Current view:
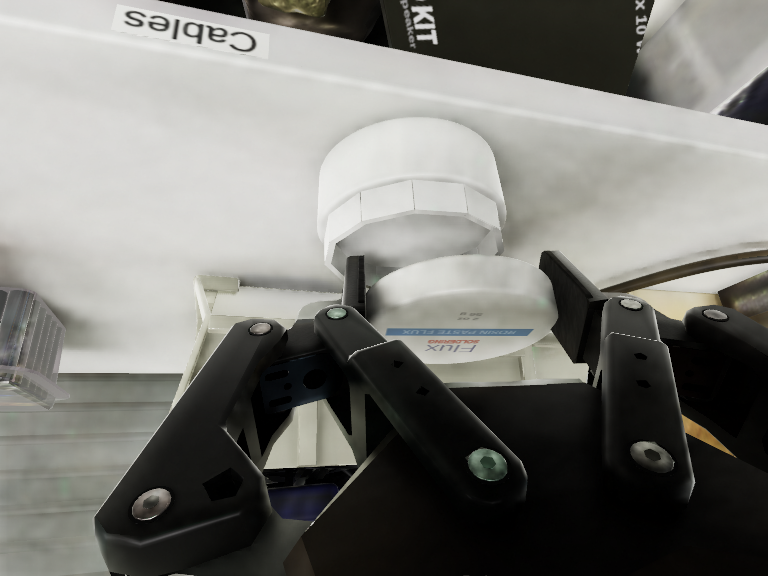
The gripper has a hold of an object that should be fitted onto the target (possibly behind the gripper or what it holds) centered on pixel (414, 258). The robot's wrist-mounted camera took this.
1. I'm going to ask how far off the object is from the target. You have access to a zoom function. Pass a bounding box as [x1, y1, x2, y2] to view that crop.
[160, 20, 630, 490]
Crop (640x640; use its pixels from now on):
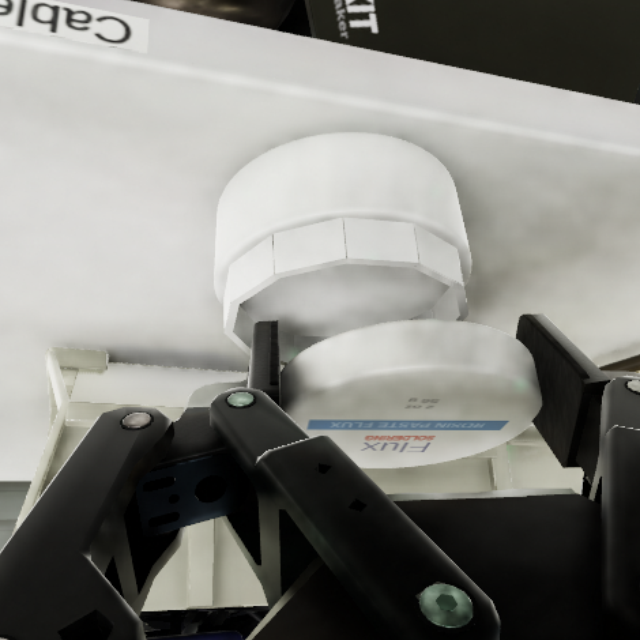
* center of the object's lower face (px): (401, 382)
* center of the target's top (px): (346, 324)
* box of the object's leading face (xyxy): [274, 316, 532, 428]
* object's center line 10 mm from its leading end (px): (405, 419)
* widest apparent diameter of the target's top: 245 px
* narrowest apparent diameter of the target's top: 108 px
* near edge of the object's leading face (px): (399, 317)
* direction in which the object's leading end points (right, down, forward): [-0.04, -0.89, 0.46]
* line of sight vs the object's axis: 65°
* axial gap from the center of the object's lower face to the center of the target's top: 10 mm
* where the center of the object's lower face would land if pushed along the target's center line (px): (396, 347)
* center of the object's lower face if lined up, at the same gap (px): (349, 361)

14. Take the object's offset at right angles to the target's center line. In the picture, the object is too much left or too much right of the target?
Too much right

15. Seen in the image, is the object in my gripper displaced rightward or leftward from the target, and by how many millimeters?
Rightward, 12 mm

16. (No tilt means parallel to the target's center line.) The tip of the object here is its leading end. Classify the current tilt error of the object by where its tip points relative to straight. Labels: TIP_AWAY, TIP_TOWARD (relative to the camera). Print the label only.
TIP_AWAY

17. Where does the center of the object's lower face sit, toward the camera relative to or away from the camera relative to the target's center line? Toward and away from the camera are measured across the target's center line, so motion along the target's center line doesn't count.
away

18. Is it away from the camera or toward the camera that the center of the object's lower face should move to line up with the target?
toward
